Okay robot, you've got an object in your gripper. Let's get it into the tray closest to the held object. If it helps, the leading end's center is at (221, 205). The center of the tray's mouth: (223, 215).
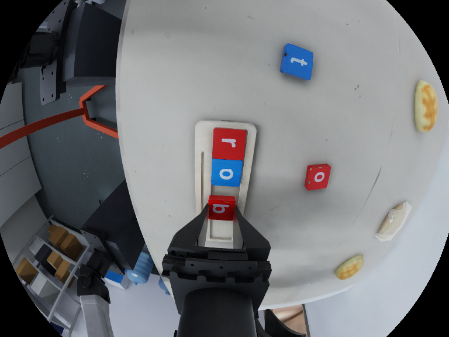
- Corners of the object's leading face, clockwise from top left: (208, 194), (235, 196), (233, 216), (208, 214)
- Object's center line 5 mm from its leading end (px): (221, 208)
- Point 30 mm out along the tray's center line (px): (222, 232)
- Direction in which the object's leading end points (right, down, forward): [0.01, -0.43, 0.91]
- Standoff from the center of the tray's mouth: 2.1 mm
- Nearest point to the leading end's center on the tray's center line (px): (223, 216)
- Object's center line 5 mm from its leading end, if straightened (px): (221, 208)
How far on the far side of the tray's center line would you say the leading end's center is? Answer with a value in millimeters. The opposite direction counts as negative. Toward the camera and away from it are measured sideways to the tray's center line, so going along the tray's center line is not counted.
-17.0
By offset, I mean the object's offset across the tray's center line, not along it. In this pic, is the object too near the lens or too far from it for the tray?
Too near
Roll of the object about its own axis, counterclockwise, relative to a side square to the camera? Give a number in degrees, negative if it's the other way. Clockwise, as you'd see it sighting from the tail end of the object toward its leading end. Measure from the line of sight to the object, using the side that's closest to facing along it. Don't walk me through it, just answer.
-1
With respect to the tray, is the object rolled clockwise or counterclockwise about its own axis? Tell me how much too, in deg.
1 degree counterclockwise
